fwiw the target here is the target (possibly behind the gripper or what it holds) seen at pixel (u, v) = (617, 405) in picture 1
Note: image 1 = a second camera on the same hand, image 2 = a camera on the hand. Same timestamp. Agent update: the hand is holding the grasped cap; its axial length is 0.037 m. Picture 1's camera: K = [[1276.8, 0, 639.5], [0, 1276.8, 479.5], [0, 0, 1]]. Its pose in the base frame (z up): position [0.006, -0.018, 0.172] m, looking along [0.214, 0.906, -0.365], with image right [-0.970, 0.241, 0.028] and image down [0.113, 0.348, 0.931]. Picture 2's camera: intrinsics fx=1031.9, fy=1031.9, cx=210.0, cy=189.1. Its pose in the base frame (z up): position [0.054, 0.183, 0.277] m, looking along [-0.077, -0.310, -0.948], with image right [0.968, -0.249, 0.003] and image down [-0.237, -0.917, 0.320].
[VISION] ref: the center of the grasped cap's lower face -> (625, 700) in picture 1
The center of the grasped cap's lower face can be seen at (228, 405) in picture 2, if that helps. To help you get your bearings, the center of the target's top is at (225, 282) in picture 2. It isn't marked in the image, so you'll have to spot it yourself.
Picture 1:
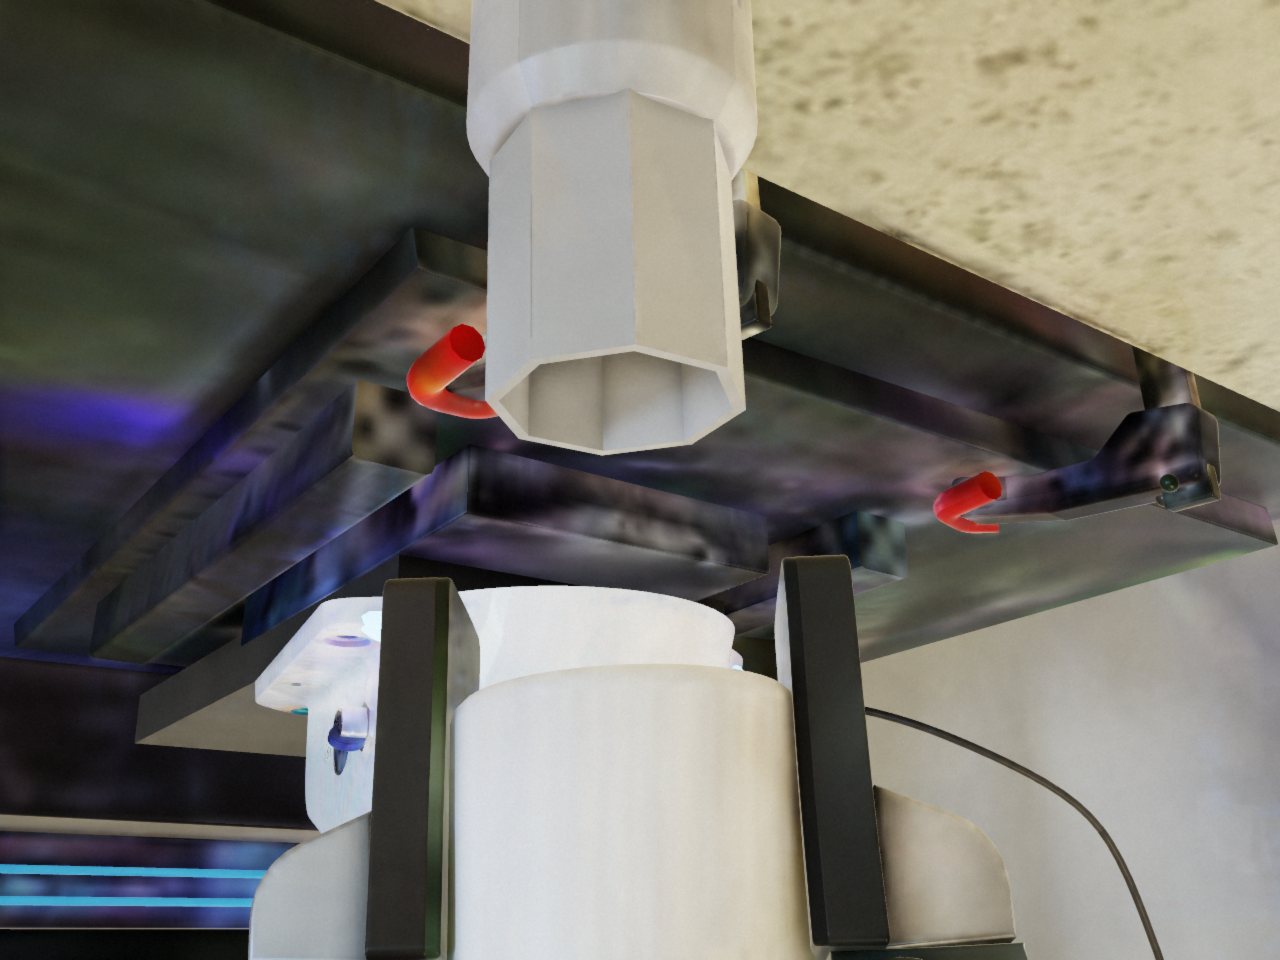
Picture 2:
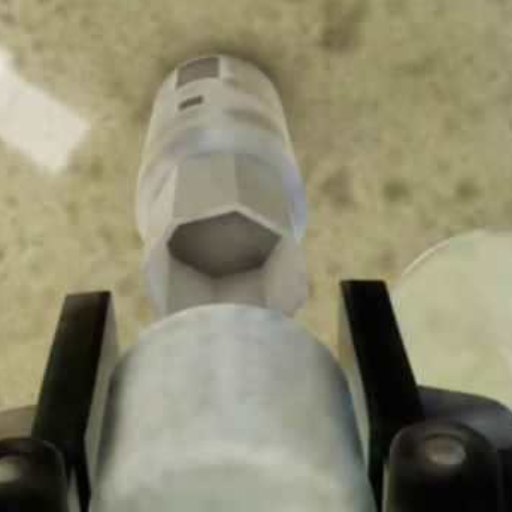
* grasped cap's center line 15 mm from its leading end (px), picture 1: (631, 851)
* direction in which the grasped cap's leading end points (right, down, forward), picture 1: [-0.05, -0.92, 0.38]
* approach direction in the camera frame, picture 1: [-0.03, -0.93, 0.37]
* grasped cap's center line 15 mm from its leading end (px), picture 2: (228, 466)
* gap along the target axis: 35.0 mm
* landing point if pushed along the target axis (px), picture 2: (224, 302)
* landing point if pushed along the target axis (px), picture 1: (617, 390)
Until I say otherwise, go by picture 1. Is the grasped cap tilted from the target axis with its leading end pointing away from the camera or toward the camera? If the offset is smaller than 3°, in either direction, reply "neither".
neither
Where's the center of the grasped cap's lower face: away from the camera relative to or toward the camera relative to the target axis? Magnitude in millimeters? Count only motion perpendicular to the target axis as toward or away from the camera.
3.9 mm toward
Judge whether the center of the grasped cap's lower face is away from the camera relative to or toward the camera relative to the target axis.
toward
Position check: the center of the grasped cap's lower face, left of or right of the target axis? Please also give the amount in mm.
0.1 mm right
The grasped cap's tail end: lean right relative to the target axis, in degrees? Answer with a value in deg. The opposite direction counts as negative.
1.1
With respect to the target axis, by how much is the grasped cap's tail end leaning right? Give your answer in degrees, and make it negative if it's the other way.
1.1
